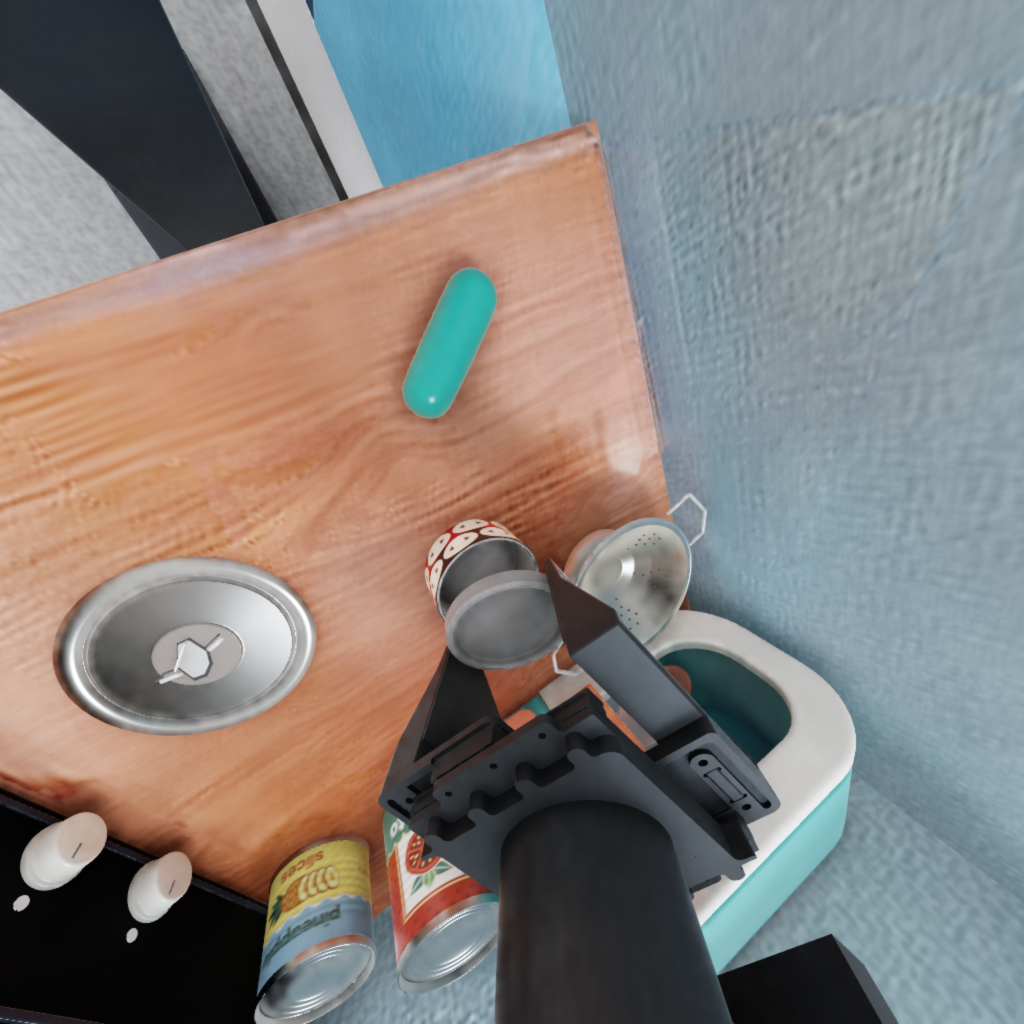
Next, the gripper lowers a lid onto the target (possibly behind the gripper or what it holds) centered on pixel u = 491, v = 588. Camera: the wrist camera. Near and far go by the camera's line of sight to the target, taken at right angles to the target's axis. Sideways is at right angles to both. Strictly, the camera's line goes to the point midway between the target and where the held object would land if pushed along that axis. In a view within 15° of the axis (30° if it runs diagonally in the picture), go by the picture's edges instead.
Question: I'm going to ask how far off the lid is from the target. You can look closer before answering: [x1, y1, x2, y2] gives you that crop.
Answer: [340, 490, 590, 740]
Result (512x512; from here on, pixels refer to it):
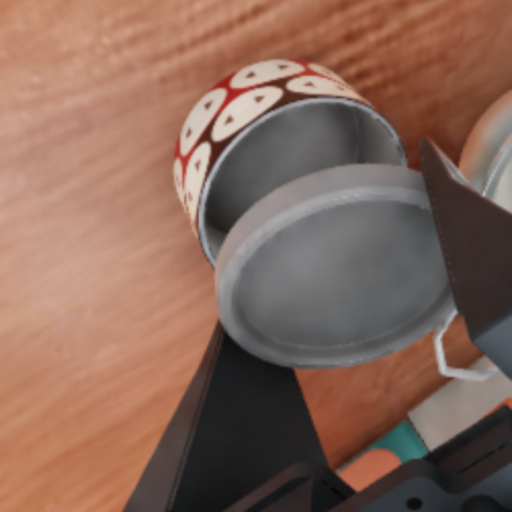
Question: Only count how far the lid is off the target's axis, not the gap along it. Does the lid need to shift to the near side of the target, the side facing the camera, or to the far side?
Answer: near
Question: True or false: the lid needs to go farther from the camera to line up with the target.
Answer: False
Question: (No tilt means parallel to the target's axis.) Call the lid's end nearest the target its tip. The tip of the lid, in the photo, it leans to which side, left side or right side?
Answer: right
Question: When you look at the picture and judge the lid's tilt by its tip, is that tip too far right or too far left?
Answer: The tip is too far right.
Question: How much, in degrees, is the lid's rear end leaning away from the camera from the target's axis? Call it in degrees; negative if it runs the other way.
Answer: 6.6
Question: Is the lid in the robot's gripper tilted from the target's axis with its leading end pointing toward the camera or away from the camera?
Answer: toward
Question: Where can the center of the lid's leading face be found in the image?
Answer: (344, 259)
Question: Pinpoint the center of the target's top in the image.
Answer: (309, 201)
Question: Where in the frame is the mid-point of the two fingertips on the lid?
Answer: (342, 224)
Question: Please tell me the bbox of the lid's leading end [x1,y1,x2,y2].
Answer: [214, 161, 467, 341]
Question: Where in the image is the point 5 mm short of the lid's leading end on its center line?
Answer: (348, 274)
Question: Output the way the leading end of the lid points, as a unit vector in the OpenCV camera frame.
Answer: [-0.21, -0.54, 0.81]
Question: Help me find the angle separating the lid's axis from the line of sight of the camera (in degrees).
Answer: 50.6
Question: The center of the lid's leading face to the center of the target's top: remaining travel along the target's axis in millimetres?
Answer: 19 mm
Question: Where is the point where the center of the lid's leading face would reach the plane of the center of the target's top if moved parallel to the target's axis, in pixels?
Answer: (317, 221)
